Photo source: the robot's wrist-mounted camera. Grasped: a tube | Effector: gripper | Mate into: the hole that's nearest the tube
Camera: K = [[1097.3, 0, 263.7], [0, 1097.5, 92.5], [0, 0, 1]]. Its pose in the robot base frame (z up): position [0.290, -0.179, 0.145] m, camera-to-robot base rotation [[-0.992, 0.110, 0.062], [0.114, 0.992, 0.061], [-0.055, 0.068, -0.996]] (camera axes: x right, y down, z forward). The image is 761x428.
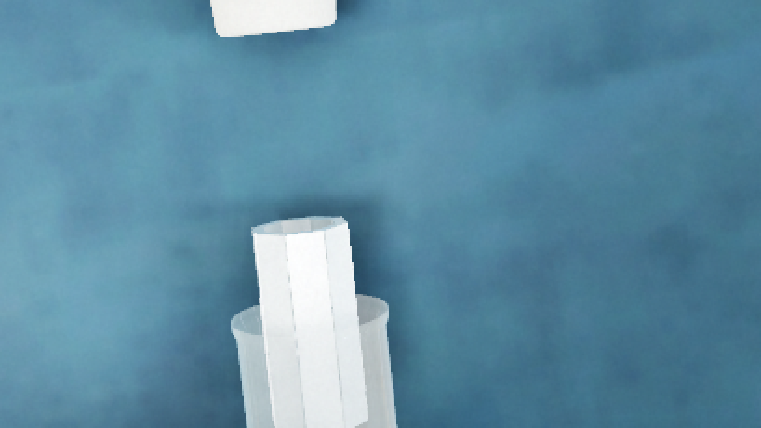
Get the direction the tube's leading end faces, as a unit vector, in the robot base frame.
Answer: [0.00, -1.00, -0.02]
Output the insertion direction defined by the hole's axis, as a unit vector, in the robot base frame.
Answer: [0.00, -1.00, 0.00]
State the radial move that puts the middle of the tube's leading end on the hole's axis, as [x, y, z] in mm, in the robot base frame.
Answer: [0.0, 0.0, -0.1]
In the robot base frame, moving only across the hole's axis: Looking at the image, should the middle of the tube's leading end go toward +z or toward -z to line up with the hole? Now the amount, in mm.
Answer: Can't tell exactly from this view: probably between 8.0 mm -z and 13.0 mm +z. A closer look or another angle would help.
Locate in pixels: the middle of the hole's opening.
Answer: (276,31)
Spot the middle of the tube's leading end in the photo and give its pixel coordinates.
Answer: (299,225)
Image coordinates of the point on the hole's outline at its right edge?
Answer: (329,24)
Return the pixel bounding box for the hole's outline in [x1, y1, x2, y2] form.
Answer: [224, 25, 328, 37]
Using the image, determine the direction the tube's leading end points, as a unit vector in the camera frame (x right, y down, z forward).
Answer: [-0.11, -0.99, -0.05]
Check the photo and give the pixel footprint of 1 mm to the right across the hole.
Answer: 8.2
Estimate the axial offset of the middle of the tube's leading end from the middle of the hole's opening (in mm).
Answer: 24.2
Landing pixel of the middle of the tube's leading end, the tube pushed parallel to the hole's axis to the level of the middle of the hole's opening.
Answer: (276,31)
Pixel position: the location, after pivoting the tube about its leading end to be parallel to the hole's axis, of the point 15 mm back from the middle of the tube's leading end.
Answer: (312,344)
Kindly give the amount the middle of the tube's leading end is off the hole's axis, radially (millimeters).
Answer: 0.1
